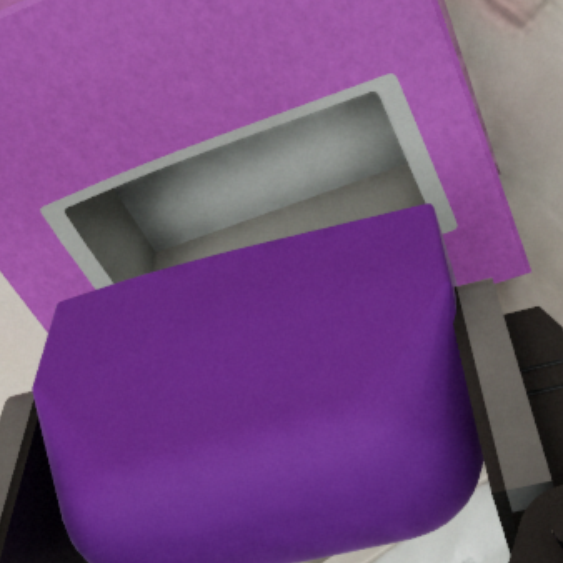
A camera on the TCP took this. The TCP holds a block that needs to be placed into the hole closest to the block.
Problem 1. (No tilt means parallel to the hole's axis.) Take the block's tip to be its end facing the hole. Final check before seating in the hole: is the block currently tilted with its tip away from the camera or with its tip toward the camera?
It is tilted with its tip 2° toward the camera.

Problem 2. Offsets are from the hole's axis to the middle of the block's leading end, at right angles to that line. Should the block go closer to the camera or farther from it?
Farther

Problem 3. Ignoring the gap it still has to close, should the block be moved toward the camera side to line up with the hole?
No

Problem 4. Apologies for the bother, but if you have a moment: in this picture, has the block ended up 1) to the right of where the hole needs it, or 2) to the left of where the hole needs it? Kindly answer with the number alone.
1

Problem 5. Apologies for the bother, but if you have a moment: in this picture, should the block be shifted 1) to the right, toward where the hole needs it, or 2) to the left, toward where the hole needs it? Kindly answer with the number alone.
2

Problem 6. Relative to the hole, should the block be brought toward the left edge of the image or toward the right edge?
It should be brought toward the left edge.

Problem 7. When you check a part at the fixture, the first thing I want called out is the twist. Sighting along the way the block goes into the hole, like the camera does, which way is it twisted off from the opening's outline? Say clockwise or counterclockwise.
clockwise

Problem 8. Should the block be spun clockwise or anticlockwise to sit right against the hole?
anticlockwise

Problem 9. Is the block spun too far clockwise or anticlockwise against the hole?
clockwise
